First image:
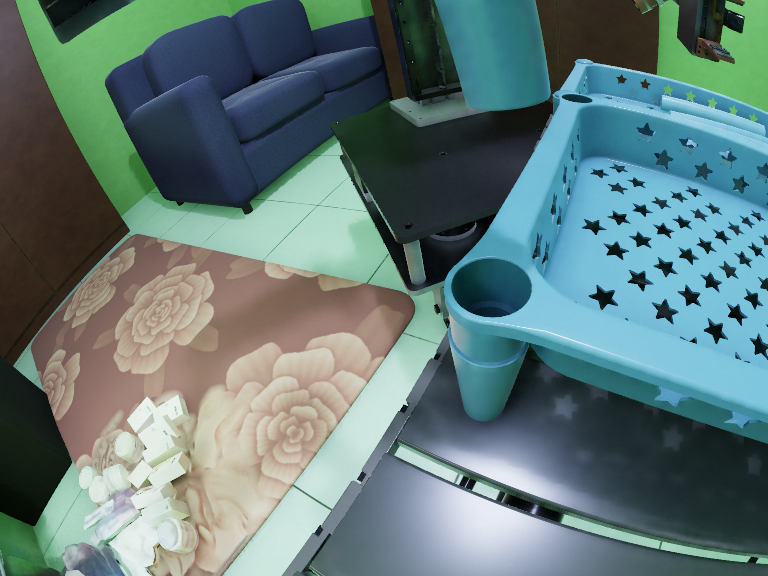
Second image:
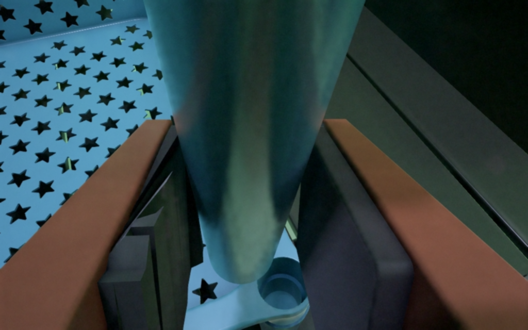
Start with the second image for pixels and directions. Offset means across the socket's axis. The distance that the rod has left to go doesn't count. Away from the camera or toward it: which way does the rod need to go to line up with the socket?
away
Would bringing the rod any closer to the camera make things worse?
Yes
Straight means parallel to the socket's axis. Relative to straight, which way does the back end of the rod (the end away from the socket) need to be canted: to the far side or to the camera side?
Far side
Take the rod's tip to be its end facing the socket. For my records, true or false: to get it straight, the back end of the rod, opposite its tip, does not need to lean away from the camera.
False
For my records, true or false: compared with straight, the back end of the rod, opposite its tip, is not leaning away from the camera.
True
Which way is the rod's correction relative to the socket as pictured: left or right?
Right
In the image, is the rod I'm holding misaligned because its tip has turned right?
No
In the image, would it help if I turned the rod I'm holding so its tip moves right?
Yes
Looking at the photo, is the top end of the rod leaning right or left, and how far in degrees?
Right, 4°
